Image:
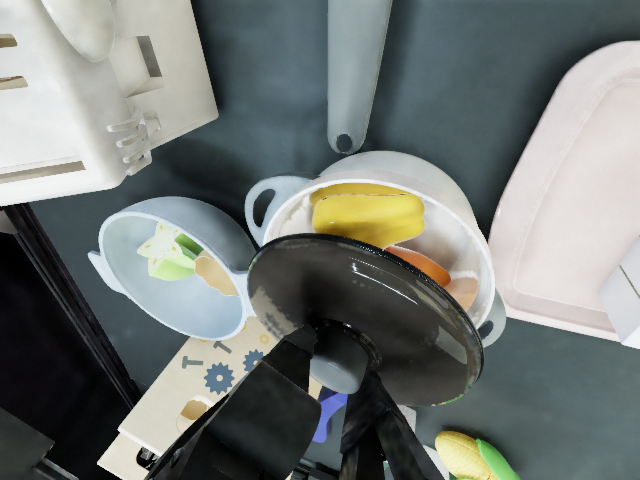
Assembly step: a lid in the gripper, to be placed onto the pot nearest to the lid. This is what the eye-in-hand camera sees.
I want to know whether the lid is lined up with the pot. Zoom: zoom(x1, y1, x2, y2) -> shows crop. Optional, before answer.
zoom(150, 90, 540, 480)
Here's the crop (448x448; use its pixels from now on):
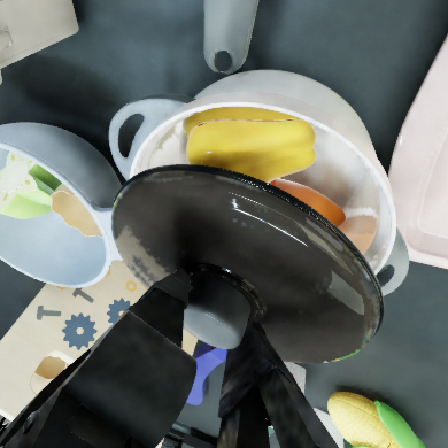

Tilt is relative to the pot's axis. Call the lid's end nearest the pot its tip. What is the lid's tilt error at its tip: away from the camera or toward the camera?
The tip is off by 8° toward the camera.

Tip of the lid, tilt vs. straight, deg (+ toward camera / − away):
8°

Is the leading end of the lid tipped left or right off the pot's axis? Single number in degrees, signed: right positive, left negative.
6

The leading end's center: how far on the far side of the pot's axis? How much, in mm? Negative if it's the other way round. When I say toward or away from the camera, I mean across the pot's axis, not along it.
9

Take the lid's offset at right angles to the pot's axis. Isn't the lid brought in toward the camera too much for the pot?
No

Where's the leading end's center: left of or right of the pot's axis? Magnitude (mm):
1 mm left

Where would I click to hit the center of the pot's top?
(247, 223)

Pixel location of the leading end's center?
(231, 269)

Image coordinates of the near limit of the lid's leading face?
(257, 178)

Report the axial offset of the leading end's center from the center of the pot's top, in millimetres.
20

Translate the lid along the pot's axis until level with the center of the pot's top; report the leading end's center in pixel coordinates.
(242, 236)
